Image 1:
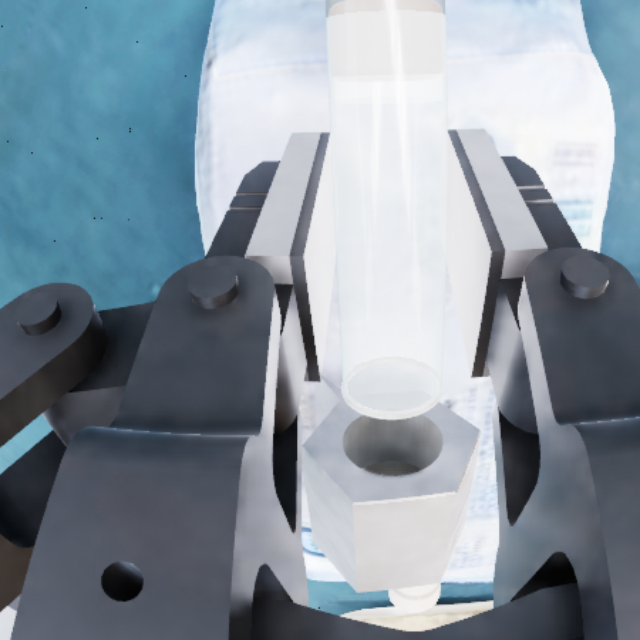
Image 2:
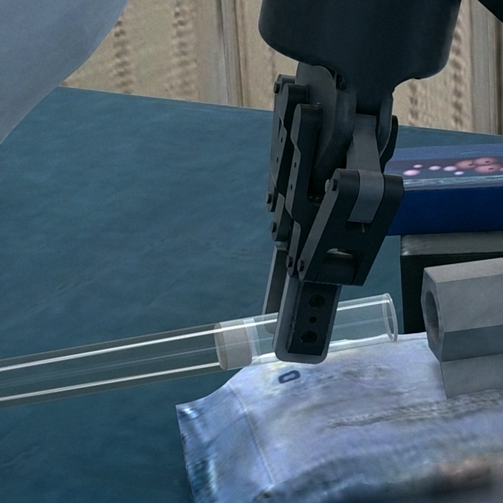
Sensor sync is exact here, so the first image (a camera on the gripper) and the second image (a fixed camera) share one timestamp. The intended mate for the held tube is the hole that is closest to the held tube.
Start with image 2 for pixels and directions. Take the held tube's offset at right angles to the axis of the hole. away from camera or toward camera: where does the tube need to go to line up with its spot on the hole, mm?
away from camera, 1.3 mm

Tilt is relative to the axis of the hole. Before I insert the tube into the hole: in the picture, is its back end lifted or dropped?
Dropped

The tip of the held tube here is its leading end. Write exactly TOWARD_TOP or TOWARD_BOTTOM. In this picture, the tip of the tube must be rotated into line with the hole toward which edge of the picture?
TOWARD_BOTTOM

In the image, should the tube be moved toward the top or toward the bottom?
Bottom
